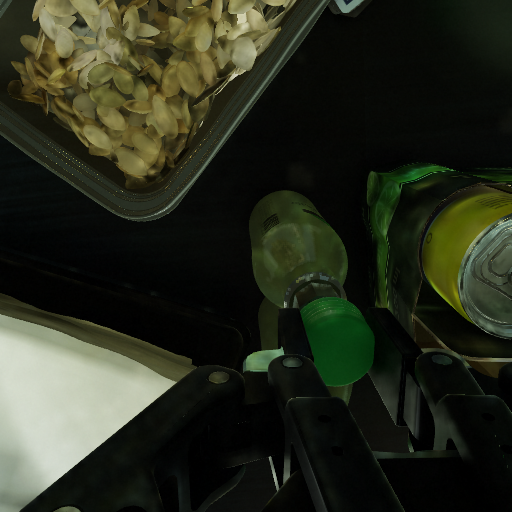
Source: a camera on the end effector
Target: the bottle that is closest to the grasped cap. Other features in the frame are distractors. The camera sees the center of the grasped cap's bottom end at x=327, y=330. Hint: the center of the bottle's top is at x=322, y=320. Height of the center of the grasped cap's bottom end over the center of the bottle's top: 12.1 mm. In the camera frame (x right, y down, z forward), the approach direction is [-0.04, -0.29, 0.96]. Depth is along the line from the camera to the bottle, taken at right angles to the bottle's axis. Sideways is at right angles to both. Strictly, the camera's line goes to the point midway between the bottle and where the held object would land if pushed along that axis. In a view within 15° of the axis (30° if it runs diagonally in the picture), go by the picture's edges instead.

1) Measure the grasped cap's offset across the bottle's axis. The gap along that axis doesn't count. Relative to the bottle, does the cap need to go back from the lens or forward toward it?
Back from the lens, 1.7 mm.

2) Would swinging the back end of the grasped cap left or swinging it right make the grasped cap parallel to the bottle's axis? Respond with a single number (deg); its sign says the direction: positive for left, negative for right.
+1

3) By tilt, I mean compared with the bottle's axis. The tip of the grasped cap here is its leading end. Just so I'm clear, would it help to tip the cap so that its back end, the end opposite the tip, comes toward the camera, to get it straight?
No
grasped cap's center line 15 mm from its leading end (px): x=336, y=348
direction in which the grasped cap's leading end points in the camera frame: [-0.04, -0.24, 0.97]
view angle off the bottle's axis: 26 degrees
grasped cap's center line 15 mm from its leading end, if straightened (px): x=336, y=349
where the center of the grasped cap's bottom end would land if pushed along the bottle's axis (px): x=322, y=316
